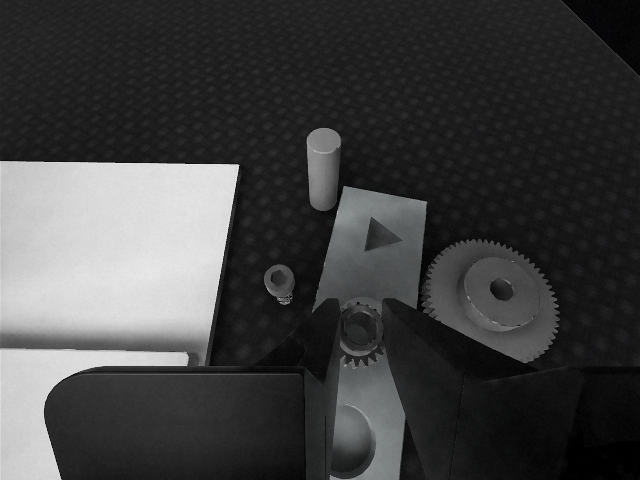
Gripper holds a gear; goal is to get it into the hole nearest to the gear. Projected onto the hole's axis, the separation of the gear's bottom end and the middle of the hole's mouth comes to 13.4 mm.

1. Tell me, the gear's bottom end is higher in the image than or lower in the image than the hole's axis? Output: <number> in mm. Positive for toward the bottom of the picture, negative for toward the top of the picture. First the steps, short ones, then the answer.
Bottom at [354, 337], hole at [364, 323]
Gap along the axis ≈ 13.4 mm
Pushed straight in, it lands at [351, 343]
Its miss has a component of 20.4 px toward the bottom of the picture
Scale that way ≈ 2.38 px/mm
Offset = 20.4 / 2.38 = 8.6 mm
=> 8.6

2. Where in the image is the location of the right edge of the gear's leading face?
[383, 337]

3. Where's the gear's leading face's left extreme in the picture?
[325, 337]

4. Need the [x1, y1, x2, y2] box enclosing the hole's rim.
[336, 296, 391, 351]

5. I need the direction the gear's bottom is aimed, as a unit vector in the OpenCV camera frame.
[-0.01, 0.44, 0.90]
